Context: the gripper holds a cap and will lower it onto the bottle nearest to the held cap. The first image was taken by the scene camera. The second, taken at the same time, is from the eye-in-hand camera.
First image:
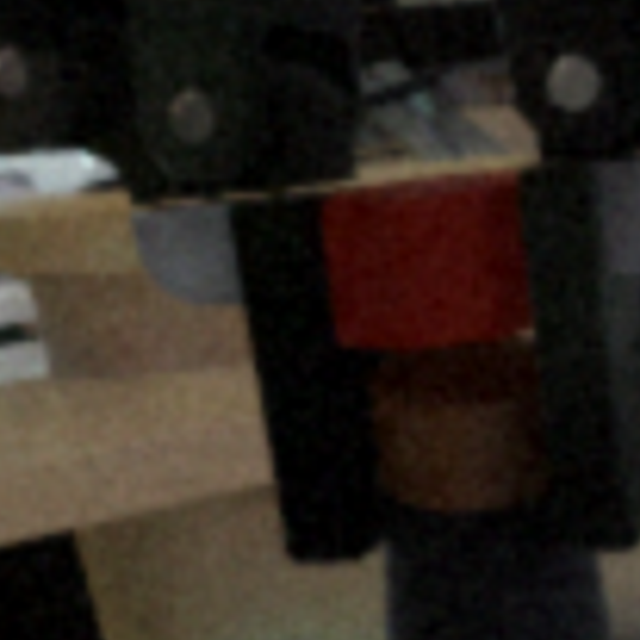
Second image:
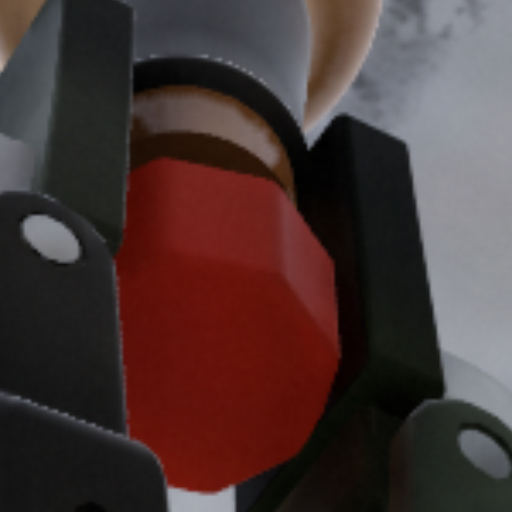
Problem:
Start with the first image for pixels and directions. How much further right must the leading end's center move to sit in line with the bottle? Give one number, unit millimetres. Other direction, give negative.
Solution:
+0.4
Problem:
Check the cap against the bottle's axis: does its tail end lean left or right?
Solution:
left
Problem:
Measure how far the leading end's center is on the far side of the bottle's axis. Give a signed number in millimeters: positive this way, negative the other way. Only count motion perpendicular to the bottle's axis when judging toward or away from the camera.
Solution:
+1.7
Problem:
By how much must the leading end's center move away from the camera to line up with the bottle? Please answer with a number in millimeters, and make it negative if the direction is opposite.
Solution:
-1.7
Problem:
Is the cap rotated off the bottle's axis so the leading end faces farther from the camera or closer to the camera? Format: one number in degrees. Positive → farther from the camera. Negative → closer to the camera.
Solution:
-8.3
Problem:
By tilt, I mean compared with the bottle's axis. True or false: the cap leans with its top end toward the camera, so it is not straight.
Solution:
False
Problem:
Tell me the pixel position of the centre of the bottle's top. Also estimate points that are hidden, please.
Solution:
(469, 368)
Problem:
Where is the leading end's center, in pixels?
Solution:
(459, 322)
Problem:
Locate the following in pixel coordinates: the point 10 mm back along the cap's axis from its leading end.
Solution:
(444, 224)
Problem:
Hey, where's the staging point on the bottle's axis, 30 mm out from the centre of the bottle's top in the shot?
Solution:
(434, 70)
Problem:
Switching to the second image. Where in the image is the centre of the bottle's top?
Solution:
(182, 240)
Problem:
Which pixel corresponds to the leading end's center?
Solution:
(185, 282)
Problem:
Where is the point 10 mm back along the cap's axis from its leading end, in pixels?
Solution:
(187, 353)
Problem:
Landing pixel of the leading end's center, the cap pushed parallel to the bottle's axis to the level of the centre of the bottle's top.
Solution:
(184, 259)
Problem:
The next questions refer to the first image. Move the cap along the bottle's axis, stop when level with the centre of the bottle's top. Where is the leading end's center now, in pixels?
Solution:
(464, 362)
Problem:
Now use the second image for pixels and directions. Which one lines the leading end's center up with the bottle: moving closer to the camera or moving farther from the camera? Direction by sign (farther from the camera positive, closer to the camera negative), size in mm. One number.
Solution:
-1.8
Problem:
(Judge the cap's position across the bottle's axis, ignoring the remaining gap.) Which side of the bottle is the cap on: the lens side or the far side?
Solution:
the far side
